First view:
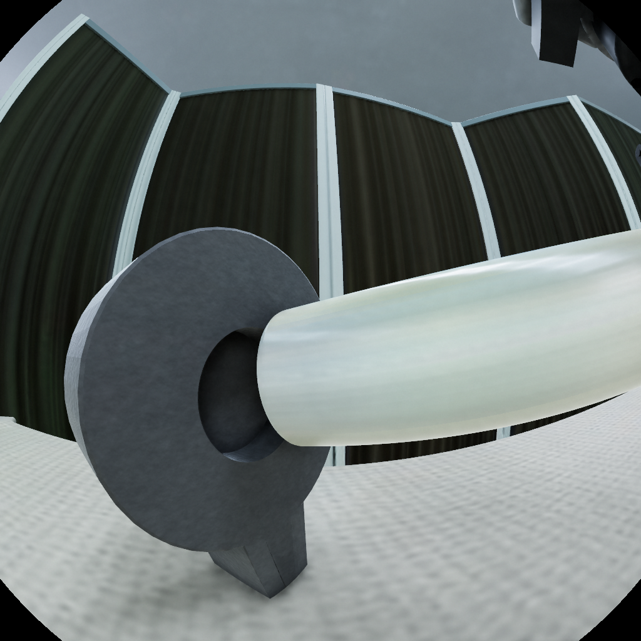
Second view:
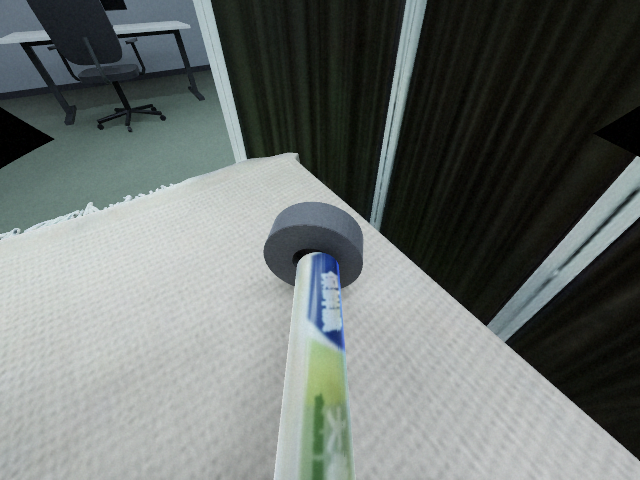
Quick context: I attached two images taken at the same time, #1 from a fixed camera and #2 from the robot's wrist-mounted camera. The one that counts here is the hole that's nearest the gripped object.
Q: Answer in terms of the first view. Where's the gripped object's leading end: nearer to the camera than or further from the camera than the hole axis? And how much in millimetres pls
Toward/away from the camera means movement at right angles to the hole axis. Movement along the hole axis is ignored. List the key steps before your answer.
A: The first view: leading end at [296, 377], hole at [256, 395]
The second view: leading end at [317, 267], hole at [312, 262]
Let g be the gap along the axis, d the offset away from the first view's camera, and s the offset downward in the first view
s ≈ -5.8 mm
In the first view it looks 10.6 mm out along the axis: 0.69 g + 0.72 d + 0.04 s = 10.6
In the second view it looks 5.9 mm across the axis (right is positive): 1.0 d + 0.06 s = 5.9
Solving: g = 9.2 mm, d = 6.2 mm
=> 6.2 mm further

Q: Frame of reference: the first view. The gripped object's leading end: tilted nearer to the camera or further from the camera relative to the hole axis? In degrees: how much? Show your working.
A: If it were straight, the gripped object would be seen about 52° from end-on
It's seen about 59° from end-on
Its tail end leans 59 - 52 = 7° further from the camera, so its leading end points nearer to the camera
=> 7° nearer

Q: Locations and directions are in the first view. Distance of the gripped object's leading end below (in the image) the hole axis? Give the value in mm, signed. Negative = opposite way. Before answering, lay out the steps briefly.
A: Leading end at [296, 377], hole at [256, 395]
Gap along the axis ≈ 9.1 mm
Pushed straight in, it lands at [272, 376]
Its miss has a component of 20.0 px toward the top of the picture
Scale that way ≈ 3.43 px/mm
Offset = 20.0 / 3.43 = 5.8 mm
=> -5.8
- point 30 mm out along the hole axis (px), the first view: [352, 404]
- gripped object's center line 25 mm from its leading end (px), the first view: [384, 365]
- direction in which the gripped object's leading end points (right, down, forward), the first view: [-0.89, 0.20, 0.41]
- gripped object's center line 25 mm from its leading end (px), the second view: [317, 287]
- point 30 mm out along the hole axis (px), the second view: [306, 288]
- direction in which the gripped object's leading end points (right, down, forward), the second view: [0.00, -0.60, 0.80]
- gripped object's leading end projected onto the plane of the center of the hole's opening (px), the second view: [319, 259]

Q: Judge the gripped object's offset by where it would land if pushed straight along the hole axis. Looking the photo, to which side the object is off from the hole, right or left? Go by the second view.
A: Right

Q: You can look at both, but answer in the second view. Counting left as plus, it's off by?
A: -6.0 mm

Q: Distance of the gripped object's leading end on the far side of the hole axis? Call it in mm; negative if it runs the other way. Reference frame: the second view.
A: -6.1

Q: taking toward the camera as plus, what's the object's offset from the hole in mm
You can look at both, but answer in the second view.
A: +6.1 mm
